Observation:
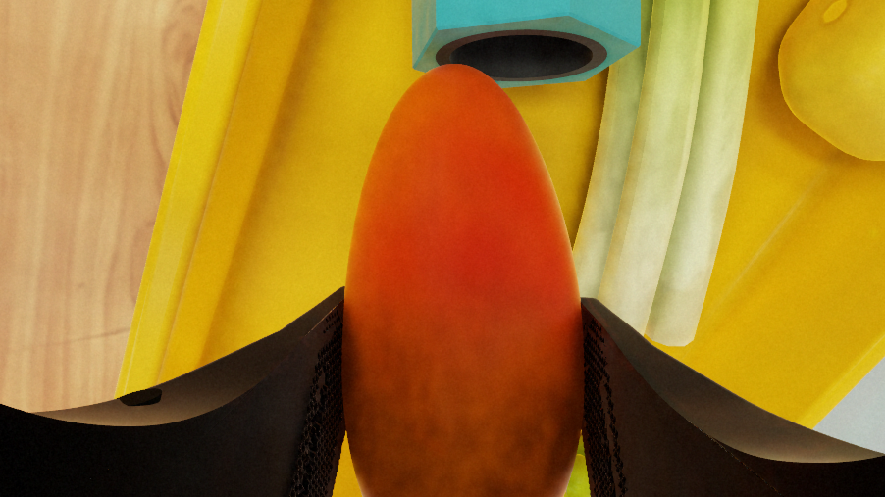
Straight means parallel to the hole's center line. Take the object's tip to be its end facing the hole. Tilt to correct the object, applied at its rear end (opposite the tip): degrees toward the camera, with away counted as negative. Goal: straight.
-11°
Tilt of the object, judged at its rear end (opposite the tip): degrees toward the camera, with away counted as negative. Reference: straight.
11°
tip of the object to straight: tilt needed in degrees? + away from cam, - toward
-11°
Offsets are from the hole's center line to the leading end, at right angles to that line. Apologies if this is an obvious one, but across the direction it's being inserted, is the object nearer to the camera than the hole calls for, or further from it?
nearer
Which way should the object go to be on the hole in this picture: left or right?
right
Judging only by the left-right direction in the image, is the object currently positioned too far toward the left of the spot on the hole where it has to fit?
Yes
